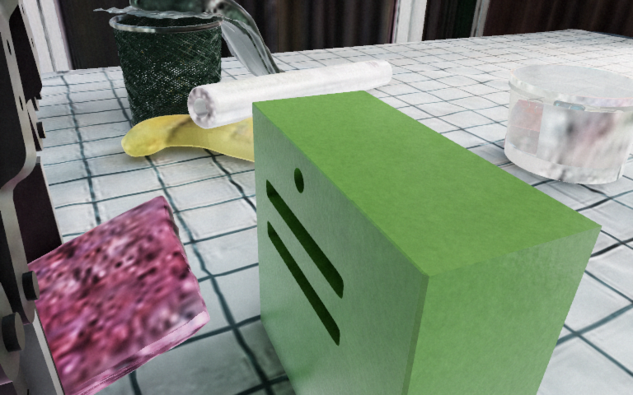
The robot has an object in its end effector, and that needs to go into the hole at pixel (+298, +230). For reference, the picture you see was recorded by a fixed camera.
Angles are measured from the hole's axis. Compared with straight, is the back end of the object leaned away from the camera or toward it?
Away from the camera
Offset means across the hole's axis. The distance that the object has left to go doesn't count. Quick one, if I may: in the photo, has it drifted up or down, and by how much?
Up, 3 mm
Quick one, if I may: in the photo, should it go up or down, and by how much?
Down, 3 mm
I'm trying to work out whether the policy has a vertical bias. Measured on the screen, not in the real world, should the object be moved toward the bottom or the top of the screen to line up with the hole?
Bottom
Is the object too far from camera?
No
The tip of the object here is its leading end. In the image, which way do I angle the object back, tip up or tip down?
Tip down
